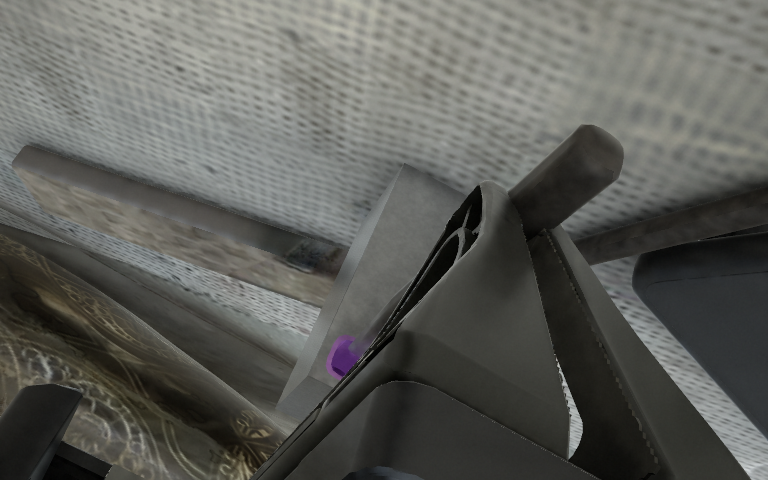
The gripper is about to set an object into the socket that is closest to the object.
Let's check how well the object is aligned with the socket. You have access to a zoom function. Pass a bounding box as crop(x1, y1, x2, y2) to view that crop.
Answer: crop(320, 320, 420, 420)
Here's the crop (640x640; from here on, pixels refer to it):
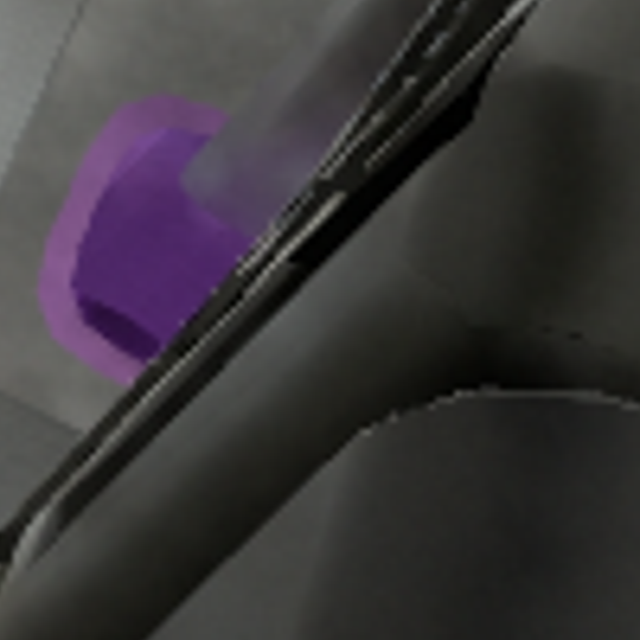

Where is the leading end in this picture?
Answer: (256, 212)

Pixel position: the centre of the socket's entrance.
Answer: (205, 261)

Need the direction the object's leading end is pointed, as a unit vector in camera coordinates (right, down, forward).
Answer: [-0.43, 0.46, 0.78]

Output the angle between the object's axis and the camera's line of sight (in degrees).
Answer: 31°

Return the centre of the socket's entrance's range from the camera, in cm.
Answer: 19.7 cm

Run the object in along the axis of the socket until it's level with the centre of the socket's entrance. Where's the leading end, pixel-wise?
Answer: (238, 228)

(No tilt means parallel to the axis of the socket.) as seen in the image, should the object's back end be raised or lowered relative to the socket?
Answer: it should be lowered.

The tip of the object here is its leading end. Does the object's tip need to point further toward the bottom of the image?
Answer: No

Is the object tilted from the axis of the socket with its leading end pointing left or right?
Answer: Left

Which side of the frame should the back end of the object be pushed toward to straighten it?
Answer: Left

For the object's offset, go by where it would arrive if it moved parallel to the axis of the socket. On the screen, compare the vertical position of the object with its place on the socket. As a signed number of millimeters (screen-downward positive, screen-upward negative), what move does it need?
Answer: +1 mm

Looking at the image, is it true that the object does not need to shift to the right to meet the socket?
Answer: Yes
